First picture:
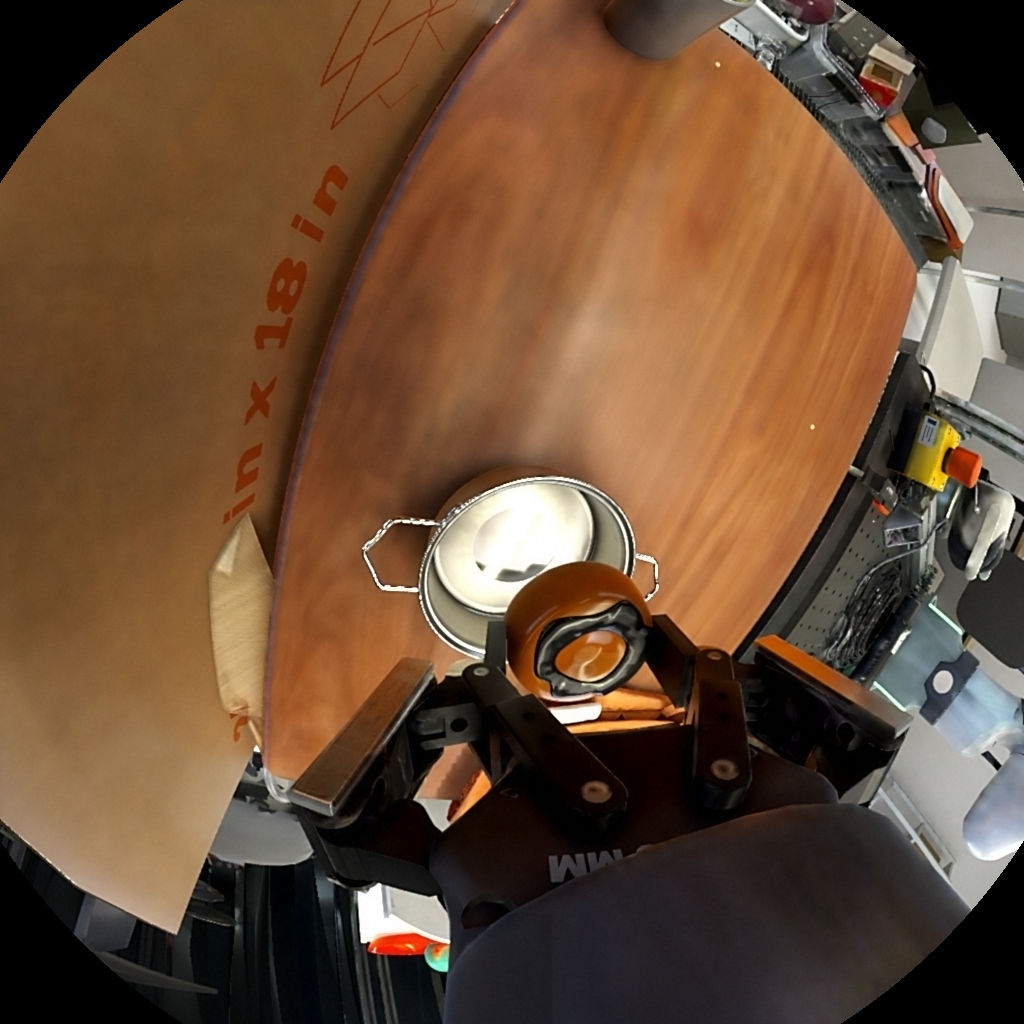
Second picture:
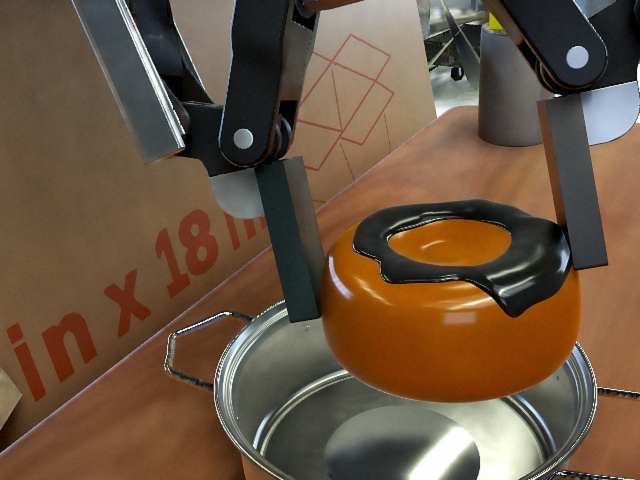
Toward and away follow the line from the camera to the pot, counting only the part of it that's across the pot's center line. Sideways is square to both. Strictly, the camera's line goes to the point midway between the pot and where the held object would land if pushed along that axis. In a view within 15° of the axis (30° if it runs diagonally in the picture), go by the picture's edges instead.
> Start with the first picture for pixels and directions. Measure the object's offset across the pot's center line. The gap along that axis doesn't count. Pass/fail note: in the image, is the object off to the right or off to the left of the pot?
Off to the right
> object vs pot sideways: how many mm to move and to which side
7.7 mm, left
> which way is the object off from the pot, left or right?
right
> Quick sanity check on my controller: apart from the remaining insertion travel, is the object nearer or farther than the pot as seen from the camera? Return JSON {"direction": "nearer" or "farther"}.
{"direction": "farther"}
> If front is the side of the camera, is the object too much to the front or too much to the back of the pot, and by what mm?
Too much to the back, 12.8 mm.
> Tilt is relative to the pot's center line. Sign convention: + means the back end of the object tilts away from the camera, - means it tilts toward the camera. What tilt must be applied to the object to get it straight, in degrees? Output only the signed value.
+3.3
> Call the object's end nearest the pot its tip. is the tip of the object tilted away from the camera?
yes
